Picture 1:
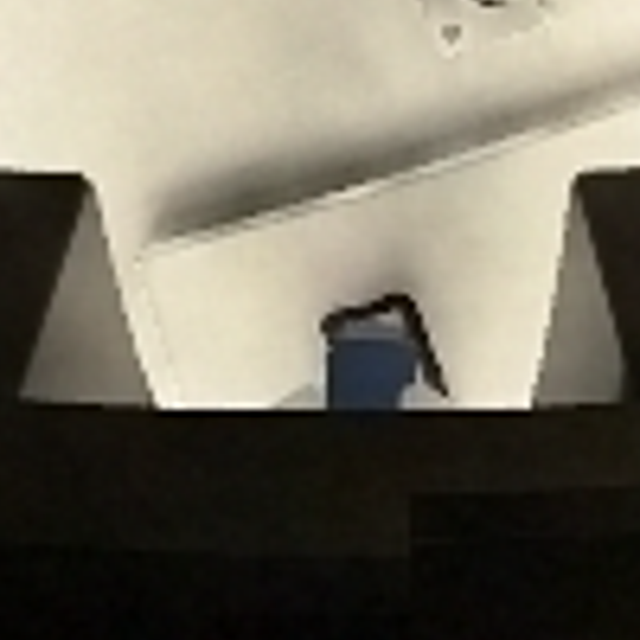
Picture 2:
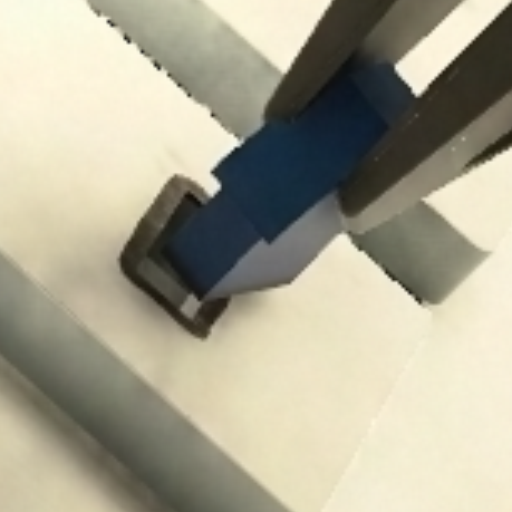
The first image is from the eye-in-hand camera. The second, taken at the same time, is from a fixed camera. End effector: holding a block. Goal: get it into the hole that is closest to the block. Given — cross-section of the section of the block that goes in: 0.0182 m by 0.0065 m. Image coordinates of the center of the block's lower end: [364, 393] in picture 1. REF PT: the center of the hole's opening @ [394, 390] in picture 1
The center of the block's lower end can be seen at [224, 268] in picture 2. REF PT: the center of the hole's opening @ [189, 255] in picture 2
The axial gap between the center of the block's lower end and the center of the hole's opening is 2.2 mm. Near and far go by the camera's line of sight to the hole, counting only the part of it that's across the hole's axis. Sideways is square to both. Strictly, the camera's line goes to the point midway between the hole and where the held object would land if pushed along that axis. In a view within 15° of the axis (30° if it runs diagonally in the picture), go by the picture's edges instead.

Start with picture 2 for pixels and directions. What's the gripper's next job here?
Swing the block's rear end 4.1° to the near side, pivoting on its leading end. Twist it 22.6° counterclockwise, as seen from its rear end. Shift the block 3.3 mm left and 0.9 mm to the far side. Then push it straight in.
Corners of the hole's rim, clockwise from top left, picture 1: [337, 326], [400, 308], [449, 452], [387, 470]
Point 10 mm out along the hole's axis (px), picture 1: [393, 414]
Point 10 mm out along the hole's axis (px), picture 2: [253, 191]
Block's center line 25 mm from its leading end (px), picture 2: [389, 99]
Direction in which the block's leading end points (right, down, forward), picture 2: [-0.61, 0.66, 0.44]
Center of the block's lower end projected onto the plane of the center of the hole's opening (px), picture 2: [210, 282]
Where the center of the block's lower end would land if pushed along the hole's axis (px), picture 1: [364, 388]
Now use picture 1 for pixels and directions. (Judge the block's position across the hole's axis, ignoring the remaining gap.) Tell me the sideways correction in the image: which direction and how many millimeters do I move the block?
Right, 3.4 mm
